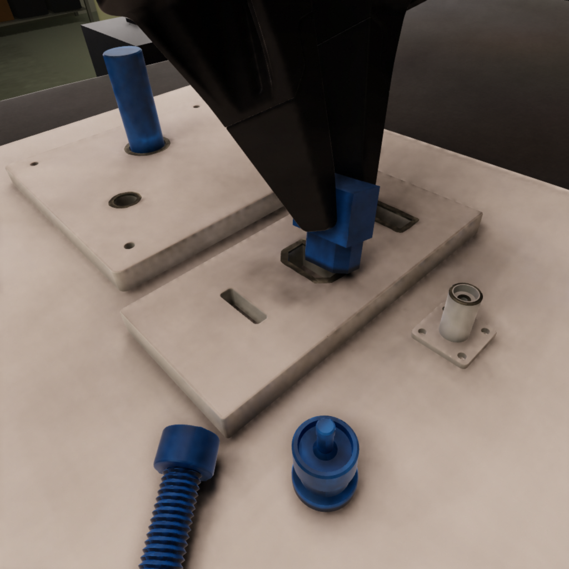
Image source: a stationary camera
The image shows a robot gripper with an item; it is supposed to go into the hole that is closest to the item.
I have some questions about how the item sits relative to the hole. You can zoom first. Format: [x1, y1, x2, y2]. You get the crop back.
[230, 100, 440, 310]
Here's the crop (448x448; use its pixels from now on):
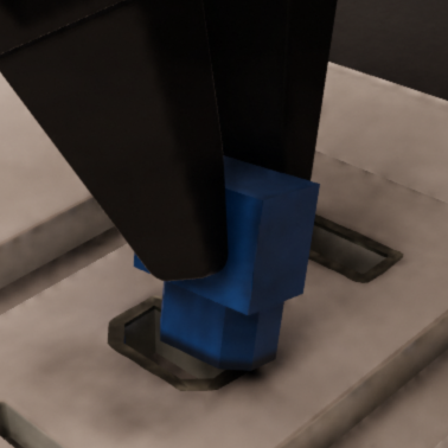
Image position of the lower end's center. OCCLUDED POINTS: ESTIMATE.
(208, 345)
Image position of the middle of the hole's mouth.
(174, 345)
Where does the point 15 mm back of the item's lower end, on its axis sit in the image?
(220, 247)
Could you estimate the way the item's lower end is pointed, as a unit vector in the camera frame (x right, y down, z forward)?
[-0.05, 0.87, 0.49]
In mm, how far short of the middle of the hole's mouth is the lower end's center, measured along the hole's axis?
2.3 mm
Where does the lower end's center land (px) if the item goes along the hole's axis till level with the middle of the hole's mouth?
(208, 358)
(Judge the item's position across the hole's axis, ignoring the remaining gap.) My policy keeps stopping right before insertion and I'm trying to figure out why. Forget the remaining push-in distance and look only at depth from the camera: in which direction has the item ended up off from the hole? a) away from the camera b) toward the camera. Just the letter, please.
b
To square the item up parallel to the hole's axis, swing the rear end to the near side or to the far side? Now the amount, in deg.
13° to the near side
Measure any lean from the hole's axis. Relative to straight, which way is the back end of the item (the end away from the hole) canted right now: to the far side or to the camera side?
Far side
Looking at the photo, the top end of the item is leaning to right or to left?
right
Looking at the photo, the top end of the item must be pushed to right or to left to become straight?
left
